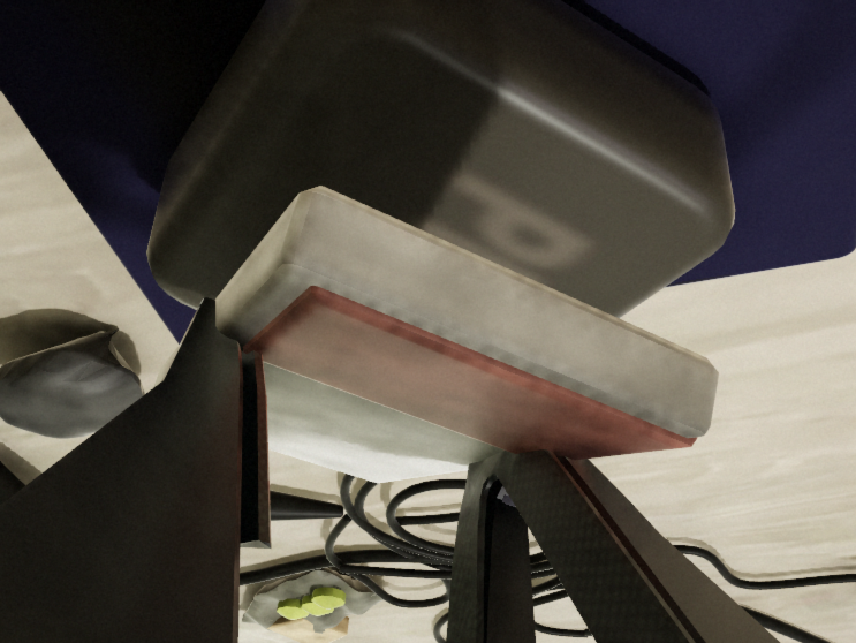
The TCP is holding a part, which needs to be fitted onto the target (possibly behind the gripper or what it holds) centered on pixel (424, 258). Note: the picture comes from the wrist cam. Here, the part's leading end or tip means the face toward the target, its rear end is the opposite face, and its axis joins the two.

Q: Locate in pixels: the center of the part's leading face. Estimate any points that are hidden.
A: [384, 359]
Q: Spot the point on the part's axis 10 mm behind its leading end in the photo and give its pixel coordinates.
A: [365, 427]
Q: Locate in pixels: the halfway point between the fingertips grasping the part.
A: [363, 402]
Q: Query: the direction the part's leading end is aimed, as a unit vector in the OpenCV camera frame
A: [0.24, -0.92, 0.30]
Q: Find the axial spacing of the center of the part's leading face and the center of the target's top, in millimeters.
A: 37.7 mm
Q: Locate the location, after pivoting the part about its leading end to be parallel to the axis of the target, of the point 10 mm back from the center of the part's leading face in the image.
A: [377, 421]
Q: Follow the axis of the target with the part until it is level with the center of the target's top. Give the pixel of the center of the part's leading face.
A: [406, 164]
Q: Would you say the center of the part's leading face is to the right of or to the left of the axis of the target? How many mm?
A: Left, 4.6 mm
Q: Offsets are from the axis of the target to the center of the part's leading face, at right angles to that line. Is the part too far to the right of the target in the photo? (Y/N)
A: N
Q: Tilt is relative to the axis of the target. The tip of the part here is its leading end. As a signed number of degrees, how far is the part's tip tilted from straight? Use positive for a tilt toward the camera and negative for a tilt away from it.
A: +17°
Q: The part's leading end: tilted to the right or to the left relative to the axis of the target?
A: Right
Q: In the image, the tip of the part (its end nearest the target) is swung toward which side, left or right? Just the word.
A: right
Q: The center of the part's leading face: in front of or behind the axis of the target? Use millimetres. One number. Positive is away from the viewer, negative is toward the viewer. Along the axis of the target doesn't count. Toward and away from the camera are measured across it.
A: -23.8
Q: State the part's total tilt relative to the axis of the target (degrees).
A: 19 degrees
